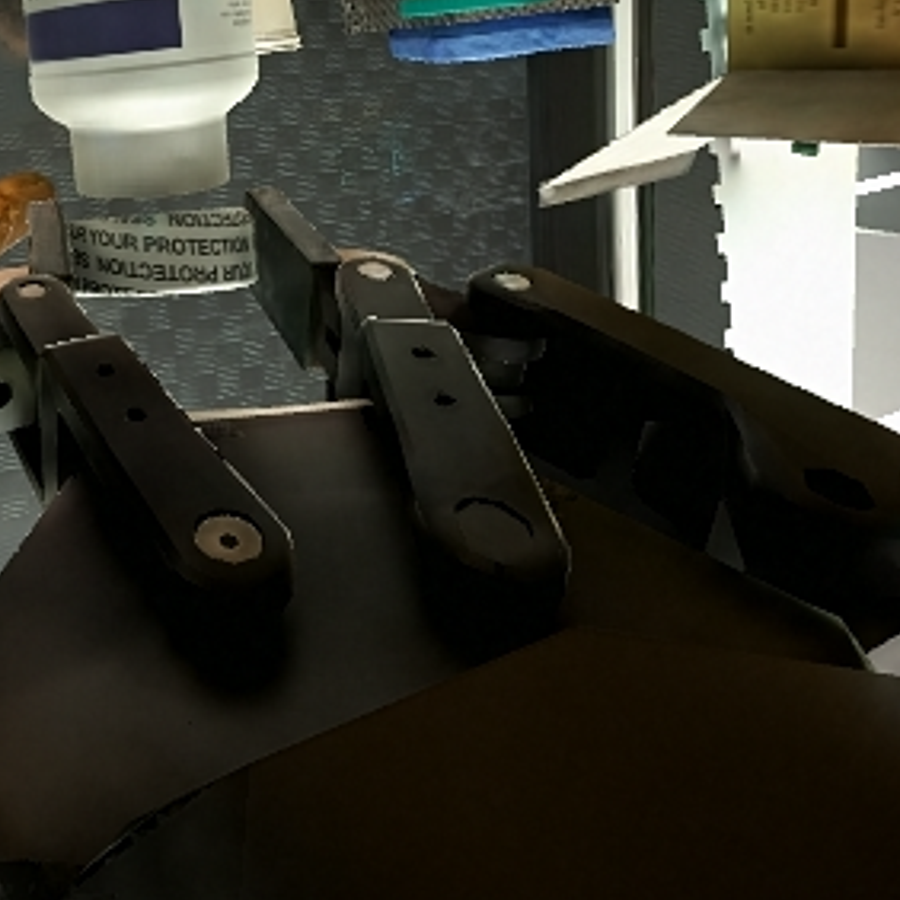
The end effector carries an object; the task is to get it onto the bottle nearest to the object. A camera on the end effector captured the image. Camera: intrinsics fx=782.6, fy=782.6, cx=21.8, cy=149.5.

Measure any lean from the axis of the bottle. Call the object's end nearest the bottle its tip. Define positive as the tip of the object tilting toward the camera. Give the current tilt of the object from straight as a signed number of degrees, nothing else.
-13
